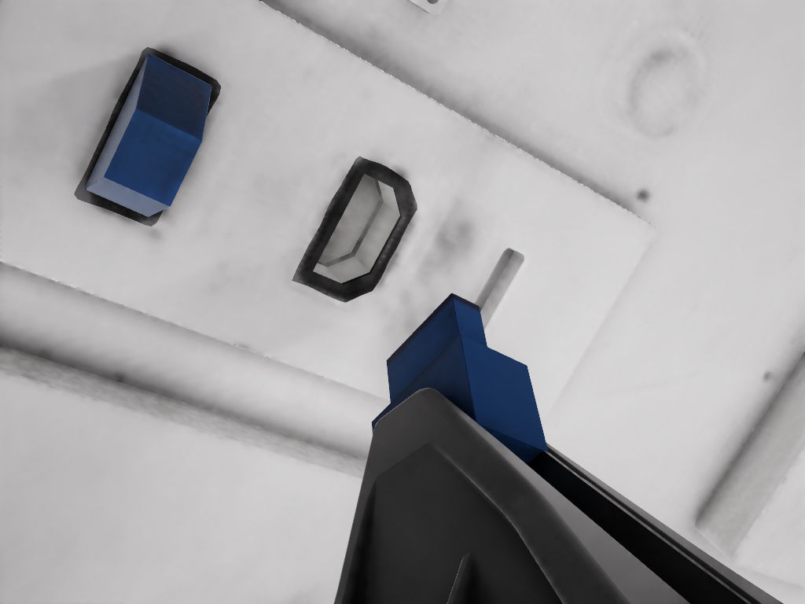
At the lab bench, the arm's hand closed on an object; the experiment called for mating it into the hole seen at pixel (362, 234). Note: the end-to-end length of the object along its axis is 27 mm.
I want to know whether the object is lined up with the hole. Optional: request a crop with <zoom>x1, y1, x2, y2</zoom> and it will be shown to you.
<zoom>250, 80, 610, 440</zoom>
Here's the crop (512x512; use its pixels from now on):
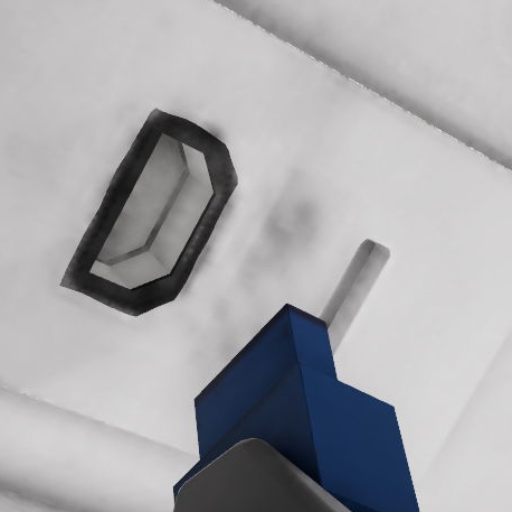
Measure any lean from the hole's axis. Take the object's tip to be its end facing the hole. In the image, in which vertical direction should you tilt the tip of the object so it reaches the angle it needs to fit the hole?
Down
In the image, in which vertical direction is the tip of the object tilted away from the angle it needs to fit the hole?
Up
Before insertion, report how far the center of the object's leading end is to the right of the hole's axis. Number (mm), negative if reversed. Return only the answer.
4.6
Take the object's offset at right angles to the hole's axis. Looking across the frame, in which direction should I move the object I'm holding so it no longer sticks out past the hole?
To the left.
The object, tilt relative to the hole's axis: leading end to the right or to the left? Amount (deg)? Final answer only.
Right, 16 degrees
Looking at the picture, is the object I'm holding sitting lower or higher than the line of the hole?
lower
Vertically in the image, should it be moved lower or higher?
Higher
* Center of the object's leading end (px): (268, 366)
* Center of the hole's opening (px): (159, 219)
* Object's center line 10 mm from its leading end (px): (279, 437)
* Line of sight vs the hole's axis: 27 degrees
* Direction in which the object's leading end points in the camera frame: [-0.08, -0.68, 0.73]
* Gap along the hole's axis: 21.1 mm
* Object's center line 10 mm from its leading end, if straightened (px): (308, 407)
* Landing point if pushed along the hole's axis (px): (197, 294)
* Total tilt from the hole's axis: 25 degrees
